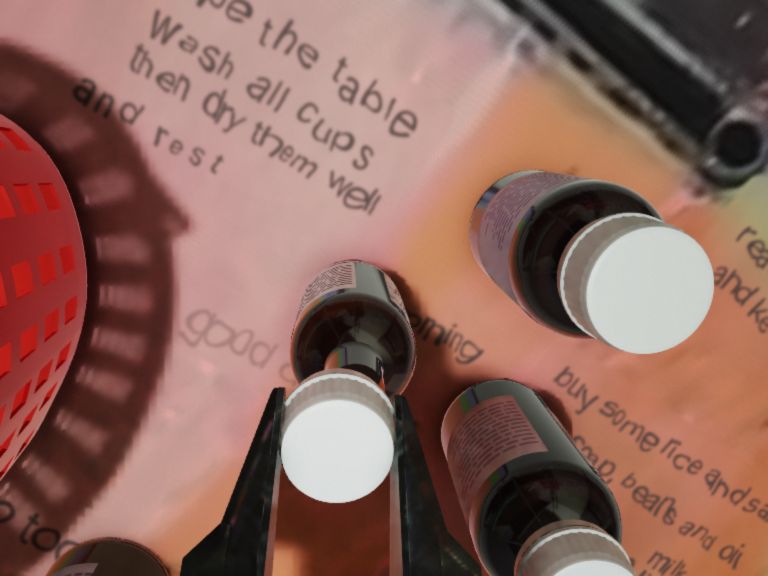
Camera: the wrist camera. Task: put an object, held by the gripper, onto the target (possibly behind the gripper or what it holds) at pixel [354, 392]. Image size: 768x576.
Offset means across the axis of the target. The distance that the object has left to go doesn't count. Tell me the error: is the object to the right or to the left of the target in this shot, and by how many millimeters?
To the left, 4 millimeters
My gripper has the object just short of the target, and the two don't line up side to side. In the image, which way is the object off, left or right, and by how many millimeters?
Left, 4 mm
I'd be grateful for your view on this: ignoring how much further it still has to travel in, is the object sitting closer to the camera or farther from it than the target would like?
closer
